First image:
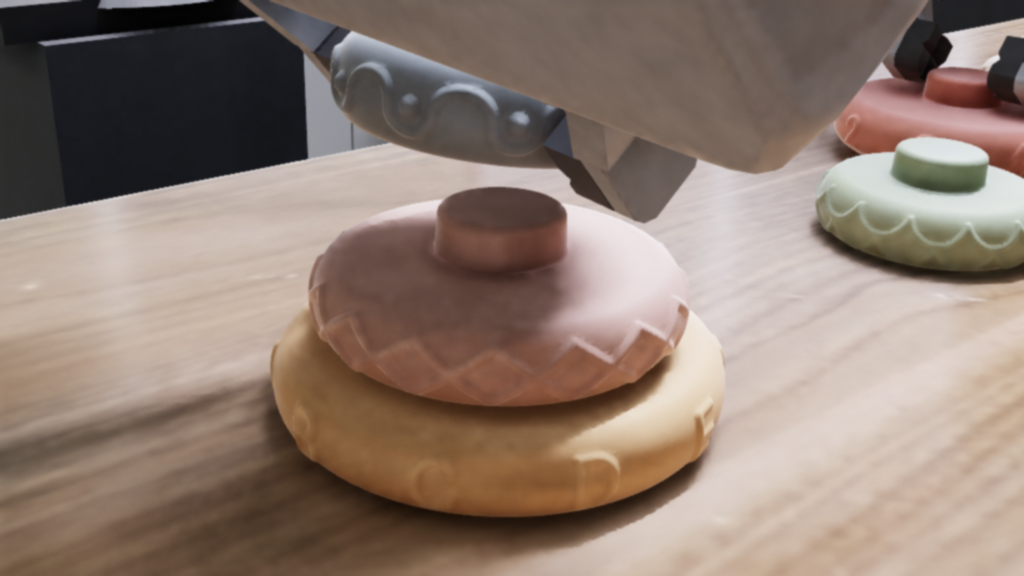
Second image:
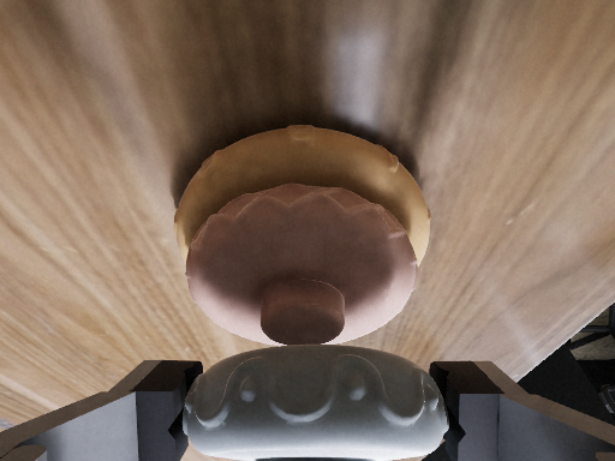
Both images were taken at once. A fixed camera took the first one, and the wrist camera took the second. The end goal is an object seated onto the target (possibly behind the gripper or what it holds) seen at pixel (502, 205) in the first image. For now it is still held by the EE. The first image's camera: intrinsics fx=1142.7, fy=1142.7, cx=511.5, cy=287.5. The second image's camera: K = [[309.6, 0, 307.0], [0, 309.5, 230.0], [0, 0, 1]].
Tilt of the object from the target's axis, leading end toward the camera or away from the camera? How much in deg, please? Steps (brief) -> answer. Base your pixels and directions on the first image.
If it were straight, the object would be seen about 74° from end-on
It's seen about 77° from end-on
Its back end leans 77 - 74 = 3° away from the camera, so its leading end points toward the camera
Answer: Toward, 3°
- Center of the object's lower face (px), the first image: (486, 133)
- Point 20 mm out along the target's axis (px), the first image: (505, 106)
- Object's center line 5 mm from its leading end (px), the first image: (489, 107)
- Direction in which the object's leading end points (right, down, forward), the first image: [-0.14, 0.93, 0.34]
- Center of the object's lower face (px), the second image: (314, 375)
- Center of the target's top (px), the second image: (302, 329)
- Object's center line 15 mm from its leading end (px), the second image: (315, 444)
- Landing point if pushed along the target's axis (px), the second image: (312, 325)
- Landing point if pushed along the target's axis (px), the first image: (484, 203)
